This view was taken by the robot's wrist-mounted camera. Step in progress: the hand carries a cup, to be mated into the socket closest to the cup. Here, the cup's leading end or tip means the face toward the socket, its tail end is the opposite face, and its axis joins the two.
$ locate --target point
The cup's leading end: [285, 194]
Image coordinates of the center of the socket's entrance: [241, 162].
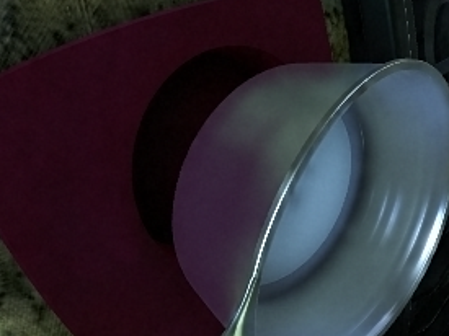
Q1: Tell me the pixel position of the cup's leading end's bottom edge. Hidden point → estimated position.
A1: [242, 304]

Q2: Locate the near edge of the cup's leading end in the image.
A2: [178, 163]

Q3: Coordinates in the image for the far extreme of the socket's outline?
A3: [310, 185]

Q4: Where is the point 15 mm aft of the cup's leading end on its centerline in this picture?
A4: [341, 220]

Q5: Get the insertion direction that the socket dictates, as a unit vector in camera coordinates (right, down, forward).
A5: [-0.68, -0.19, 0.71]

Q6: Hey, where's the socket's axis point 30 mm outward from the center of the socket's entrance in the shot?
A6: [340, 190]

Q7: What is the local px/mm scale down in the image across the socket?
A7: 4.0

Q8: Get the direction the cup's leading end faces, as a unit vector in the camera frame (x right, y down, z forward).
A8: [-0.65, -0.28, 0.70]

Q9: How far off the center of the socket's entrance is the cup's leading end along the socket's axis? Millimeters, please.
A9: 17.5 mm

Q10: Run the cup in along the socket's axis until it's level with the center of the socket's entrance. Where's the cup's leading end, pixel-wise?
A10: [235, 177]

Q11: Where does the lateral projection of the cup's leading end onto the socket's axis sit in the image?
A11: [293, 177]

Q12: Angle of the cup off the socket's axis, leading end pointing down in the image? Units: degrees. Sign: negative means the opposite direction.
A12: -5

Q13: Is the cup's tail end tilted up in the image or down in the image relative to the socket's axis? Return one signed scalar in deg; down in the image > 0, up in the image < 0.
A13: +5
